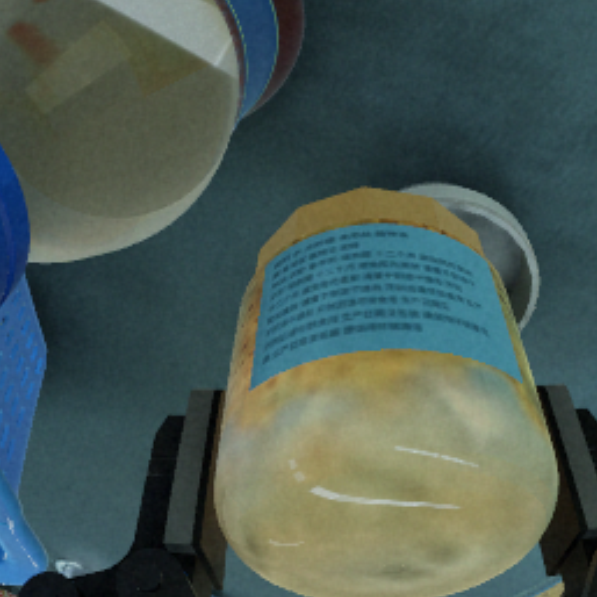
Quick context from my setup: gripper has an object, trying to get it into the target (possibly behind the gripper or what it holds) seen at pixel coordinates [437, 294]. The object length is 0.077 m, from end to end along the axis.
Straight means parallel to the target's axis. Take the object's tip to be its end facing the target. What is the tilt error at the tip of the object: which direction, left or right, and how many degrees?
Left, 3°

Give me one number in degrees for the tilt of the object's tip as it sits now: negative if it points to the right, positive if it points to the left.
+3°

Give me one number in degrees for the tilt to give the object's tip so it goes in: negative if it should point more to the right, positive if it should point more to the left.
-3°

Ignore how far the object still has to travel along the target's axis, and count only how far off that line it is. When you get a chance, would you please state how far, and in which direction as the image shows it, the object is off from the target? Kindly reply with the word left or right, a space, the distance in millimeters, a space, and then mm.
left 19 mm

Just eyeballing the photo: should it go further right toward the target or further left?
It should go further right.

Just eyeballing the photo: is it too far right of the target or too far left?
It's too far left.

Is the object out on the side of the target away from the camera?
No

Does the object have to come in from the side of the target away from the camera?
No

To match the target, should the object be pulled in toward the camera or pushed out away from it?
Pushed out

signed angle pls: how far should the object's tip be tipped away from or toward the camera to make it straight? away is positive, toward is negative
+7°

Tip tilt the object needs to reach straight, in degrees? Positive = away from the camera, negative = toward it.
+7°

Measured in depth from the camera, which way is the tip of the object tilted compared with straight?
Toward the camera
